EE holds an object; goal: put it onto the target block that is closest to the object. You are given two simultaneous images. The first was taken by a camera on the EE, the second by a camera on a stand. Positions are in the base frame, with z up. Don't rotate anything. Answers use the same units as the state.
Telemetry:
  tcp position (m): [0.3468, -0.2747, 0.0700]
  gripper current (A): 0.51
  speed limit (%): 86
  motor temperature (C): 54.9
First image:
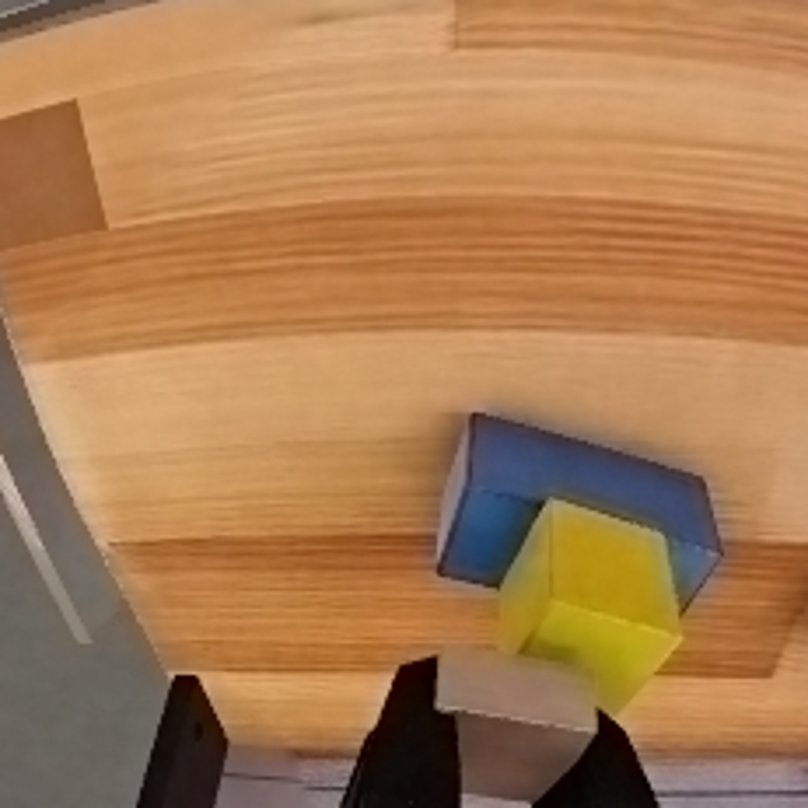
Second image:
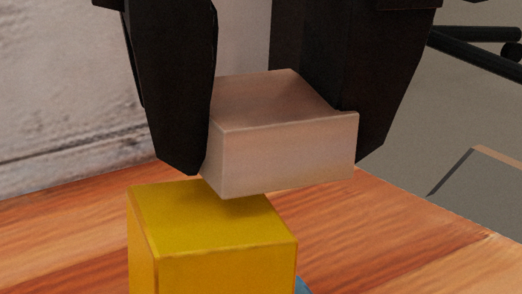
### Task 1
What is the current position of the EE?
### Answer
[0.3468, -0.2747, 0.0700]
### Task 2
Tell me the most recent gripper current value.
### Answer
0.51 A
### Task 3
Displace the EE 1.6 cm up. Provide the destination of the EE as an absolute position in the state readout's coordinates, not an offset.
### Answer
[0.3468, -0.2747, 0.0860]
